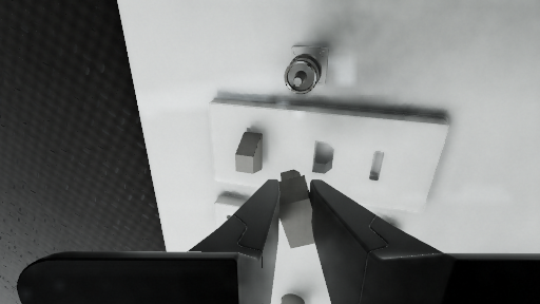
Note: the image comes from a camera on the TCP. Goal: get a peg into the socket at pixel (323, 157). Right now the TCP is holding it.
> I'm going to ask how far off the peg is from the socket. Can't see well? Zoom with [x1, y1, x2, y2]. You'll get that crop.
[230, 100, 380, 250]
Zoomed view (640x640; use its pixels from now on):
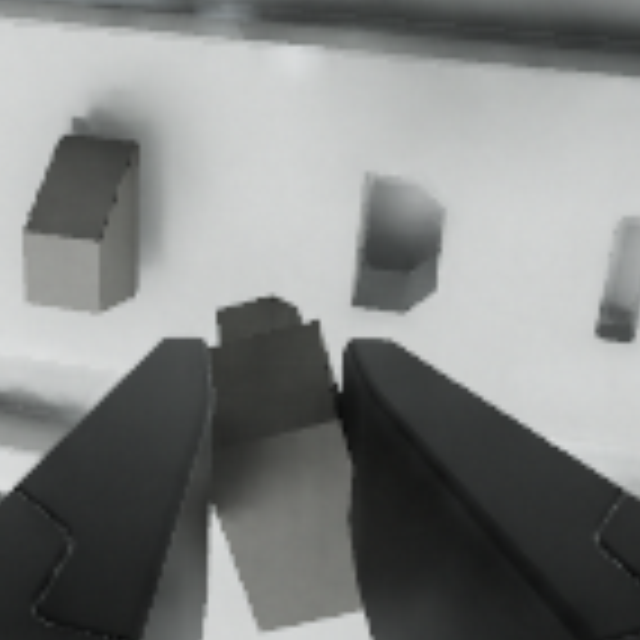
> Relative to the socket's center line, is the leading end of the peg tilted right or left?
left
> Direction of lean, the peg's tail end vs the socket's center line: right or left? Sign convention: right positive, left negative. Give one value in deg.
14
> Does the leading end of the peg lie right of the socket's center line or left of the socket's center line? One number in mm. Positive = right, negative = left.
-10.4
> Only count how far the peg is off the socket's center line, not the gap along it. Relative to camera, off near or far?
Far
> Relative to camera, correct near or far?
Near
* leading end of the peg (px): x=274, y=364
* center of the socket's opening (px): x=399, y=246
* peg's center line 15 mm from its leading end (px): x=286, y=453
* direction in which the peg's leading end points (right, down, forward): [0.00, -0.45, 0.89]
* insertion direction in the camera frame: [0.24, -0.43, 0.87]
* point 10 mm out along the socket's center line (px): x=392, y=285
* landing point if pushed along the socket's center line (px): x=312, y=244
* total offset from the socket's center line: 10.7 mm
